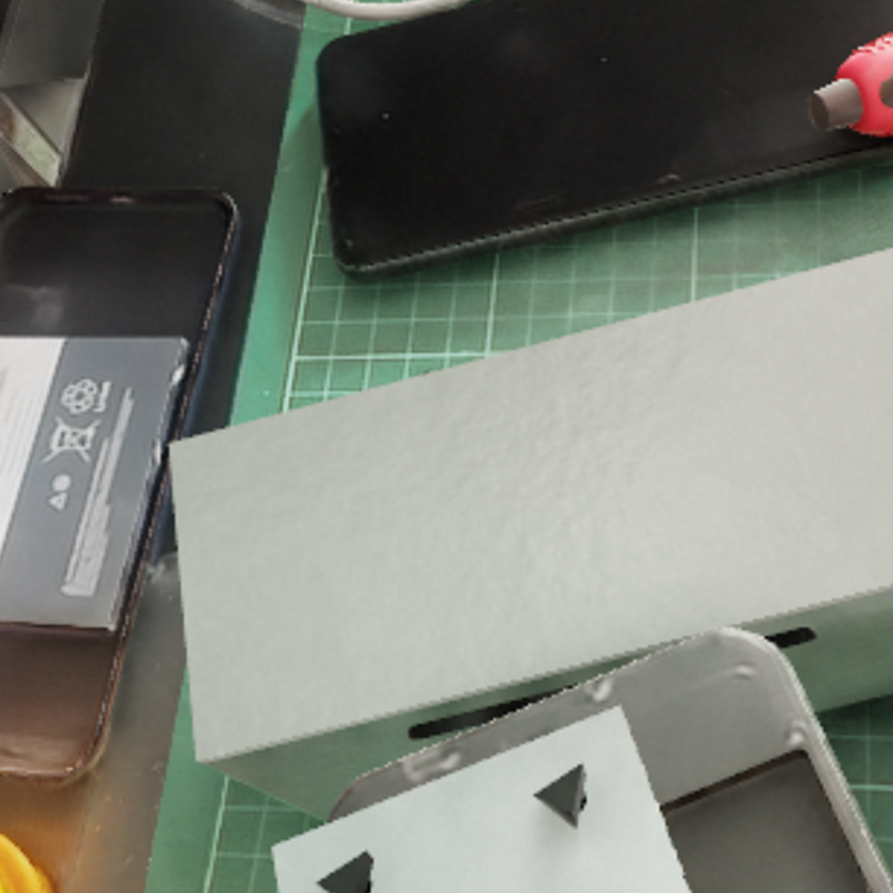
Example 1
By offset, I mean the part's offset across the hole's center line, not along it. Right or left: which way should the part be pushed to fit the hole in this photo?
It should be pushed to the right.
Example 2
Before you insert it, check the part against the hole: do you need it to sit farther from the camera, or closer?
Farther
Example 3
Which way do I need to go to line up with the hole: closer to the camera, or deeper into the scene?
Deeper into the scene.
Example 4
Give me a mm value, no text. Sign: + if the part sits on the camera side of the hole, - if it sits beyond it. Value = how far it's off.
36.8
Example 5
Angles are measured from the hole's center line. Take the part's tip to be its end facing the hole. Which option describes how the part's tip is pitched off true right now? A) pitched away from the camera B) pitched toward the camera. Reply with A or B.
A
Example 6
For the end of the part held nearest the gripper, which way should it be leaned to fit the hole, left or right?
left
